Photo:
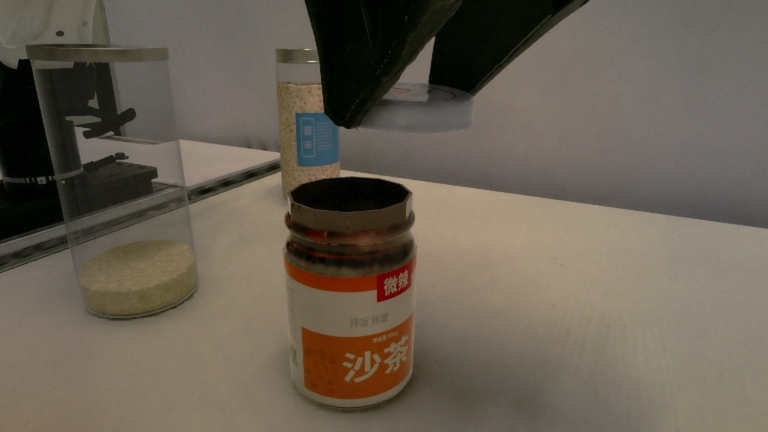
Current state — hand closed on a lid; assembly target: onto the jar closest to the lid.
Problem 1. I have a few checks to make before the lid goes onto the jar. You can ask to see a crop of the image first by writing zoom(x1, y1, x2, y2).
zoom(250, 0, 570, 320)
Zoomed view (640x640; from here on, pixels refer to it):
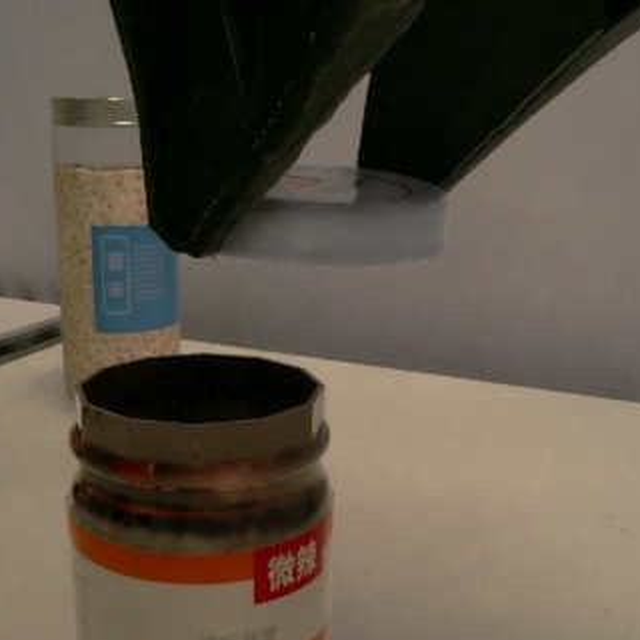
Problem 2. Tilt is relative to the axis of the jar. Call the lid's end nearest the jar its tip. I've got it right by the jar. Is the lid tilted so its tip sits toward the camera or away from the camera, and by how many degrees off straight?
Tip away from the camera, 3°
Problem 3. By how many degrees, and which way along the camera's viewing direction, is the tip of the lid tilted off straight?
3° away from the camera
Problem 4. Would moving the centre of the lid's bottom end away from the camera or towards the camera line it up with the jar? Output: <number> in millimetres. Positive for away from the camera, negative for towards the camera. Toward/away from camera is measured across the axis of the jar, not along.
-4.8
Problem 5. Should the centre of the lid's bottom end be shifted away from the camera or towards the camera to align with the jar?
Towards
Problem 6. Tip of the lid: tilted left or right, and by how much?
Left by 3°
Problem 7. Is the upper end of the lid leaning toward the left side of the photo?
No
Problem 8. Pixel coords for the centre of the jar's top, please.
(200, 384)
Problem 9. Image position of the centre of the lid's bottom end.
(301, 233)
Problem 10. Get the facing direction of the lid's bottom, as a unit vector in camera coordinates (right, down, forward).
[-0.07, 0.92, 0.38]
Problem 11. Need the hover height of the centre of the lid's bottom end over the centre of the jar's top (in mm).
32.9 mm
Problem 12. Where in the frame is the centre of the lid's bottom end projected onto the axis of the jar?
(198, 236)
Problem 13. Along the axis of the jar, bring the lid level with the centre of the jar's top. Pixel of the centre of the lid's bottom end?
(297, 379)
